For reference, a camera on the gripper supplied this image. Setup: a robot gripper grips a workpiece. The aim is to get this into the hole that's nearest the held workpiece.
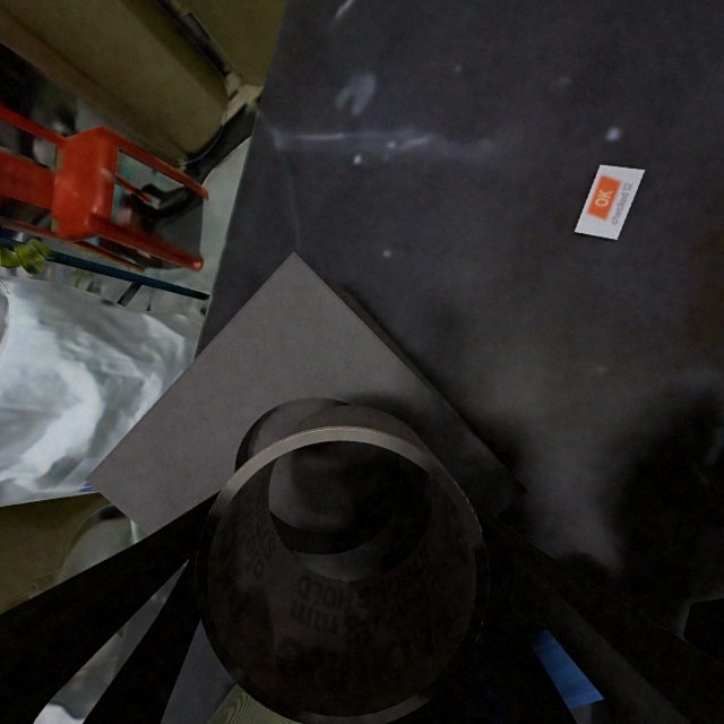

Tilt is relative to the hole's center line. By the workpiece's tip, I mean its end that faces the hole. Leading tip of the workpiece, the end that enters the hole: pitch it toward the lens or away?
Toward the lens
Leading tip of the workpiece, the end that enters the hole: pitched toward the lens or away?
Away
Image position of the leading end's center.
(350, 496)
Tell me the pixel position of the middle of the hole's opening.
(317, 479)
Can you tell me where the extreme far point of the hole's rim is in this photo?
(301, 552)
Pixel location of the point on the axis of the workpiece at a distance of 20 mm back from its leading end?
(347, 520)
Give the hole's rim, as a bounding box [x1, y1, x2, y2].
[234, 397, 402, 554]
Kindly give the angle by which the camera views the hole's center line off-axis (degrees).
33.2
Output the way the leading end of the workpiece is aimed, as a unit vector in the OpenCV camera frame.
[0.01, 0.04, 1.00]
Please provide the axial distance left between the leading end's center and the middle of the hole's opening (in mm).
10
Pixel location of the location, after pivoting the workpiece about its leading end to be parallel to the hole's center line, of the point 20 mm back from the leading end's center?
(346, 528)
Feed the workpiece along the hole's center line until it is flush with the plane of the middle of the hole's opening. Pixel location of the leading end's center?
(351, 483)
